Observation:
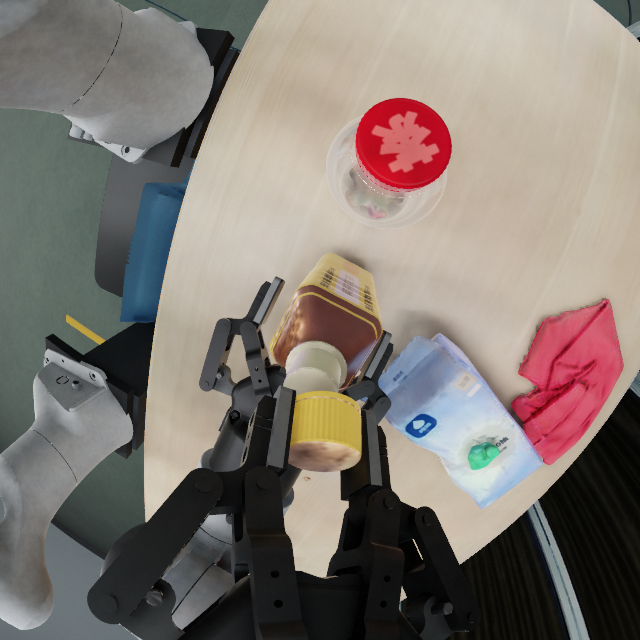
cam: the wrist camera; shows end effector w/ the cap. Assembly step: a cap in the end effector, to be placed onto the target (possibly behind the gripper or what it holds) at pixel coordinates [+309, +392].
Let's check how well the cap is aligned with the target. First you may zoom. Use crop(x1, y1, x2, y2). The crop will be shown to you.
crop(270, 320, 410, 460)
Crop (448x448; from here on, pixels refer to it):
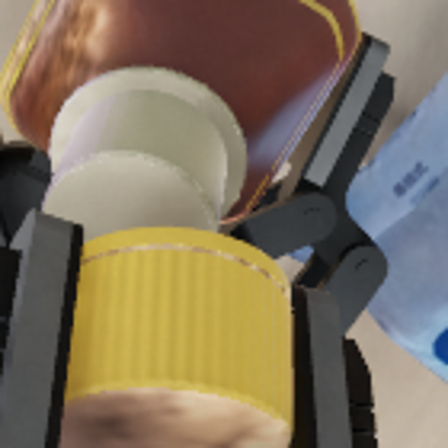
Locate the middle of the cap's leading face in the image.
(171, 294)
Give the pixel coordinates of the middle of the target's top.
(127, 231)
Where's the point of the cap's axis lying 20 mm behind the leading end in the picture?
(163, 428)
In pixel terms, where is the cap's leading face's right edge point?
(287, 306)
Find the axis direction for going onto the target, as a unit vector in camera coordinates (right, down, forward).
[0.12, -0.34, 0.93]
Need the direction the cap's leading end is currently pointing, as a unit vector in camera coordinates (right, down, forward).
[0.05, -0.66, 0.75]
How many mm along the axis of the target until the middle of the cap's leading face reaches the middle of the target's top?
10 mm
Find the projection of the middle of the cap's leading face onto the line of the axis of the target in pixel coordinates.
(116, 271)
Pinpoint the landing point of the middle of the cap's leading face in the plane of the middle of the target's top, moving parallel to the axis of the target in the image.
(179, 253)
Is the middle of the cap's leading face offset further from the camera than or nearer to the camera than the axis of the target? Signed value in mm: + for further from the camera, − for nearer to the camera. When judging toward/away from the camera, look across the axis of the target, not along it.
2
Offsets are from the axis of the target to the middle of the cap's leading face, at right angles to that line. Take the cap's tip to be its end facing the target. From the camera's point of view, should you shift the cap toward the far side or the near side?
The near side
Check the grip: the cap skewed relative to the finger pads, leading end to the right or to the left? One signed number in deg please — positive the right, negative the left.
0
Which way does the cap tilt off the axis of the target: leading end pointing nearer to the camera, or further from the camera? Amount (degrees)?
nearer, 21°
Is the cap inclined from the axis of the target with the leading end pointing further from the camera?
no
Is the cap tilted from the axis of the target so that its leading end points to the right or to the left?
left
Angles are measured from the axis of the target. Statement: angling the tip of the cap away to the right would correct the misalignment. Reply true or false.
true
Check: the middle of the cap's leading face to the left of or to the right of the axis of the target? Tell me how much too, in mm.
right, 8 mm
